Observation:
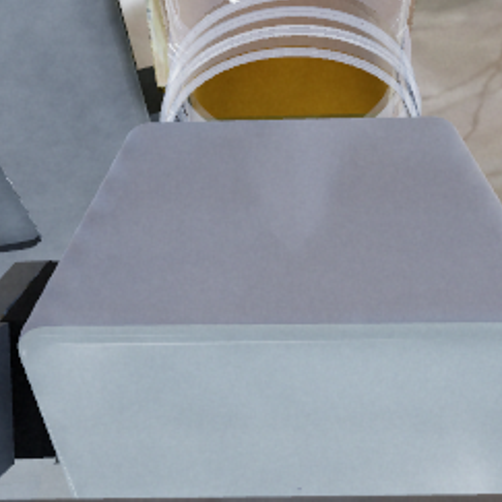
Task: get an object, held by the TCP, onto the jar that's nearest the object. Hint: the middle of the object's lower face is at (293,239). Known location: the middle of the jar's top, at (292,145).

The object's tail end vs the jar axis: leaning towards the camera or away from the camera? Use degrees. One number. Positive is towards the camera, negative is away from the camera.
13
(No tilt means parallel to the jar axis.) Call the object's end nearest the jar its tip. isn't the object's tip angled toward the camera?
no
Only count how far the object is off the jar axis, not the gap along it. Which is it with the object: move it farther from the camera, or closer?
Move it closer to the camera, 6.3 mm.
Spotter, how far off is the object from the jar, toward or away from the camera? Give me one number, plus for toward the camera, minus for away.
-6.3 mm
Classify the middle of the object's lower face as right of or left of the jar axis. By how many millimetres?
left, 0.4 mm
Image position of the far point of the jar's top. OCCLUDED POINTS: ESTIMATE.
(294,216)
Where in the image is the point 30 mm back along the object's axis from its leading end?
(298,440)
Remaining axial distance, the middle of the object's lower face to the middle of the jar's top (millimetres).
15.1 mm
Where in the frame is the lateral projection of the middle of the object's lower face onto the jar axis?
(295,219)
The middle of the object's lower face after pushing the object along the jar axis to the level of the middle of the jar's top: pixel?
(291,166)
